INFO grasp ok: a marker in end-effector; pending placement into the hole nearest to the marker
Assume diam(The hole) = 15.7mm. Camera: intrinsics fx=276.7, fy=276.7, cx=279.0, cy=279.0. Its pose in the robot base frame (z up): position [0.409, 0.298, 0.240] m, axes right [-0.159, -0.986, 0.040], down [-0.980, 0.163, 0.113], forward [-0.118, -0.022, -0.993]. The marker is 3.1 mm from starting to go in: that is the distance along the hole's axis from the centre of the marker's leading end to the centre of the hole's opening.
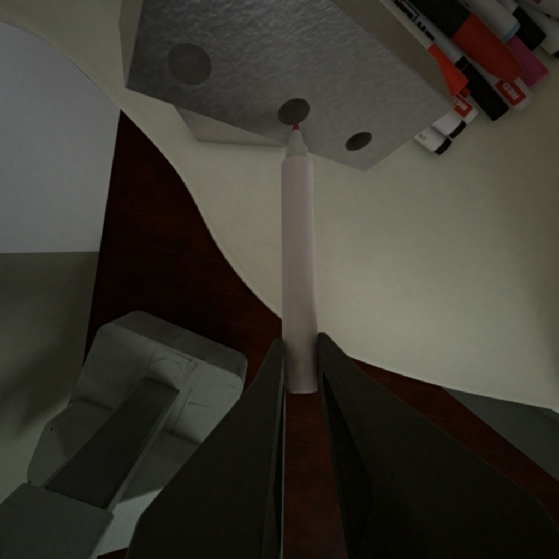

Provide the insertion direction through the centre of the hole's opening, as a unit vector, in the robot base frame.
[0.94, 0.03, -0.33]

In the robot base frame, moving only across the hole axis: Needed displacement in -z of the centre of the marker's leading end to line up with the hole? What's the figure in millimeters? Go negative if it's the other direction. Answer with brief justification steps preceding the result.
Move right ≈ 0.3 mm, along [0.11, -0.97, 0.20]
Move away from the camera ≈ -3.4 mm, along [-0.31, -0.23, -0.92]
z: 0.3 × 0.2 + -3.4 × -0.92 = 3.2 mm
So: -3.2

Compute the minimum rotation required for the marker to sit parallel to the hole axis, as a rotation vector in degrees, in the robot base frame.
[4, 0, 11]

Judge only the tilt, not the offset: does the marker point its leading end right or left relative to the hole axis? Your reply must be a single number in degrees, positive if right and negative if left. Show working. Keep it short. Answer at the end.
Leading end at (295, 123)
50 mm back along its center line: (297, 218)
If it were straight, that would be at (319, 216)
The difference has a component of 21.2 px left
At about 2.25 px/mm, that's 21.2 / 2.25 = 9.4 mm
Its tail end leans asin(9.4 / 50) = 11° that way, so its leading end points right
So: 11

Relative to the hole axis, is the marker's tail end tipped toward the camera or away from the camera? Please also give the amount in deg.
toward, 3°

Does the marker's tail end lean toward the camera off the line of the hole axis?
yes

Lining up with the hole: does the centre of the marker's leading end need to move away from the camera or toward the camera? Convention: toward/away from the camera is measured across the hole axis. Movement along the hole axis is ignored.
toward

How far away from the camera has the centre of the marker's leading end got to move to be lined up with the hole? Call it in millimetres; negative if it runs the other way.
-3.4
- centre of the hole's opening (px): (293, 112)
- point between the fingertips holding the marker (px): (299, 347)
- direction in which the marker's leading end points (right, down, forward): [0.00, -0.98, 0.22]
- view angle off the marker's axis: 48°
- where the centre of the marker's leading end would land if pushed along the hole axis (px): (294, 117)
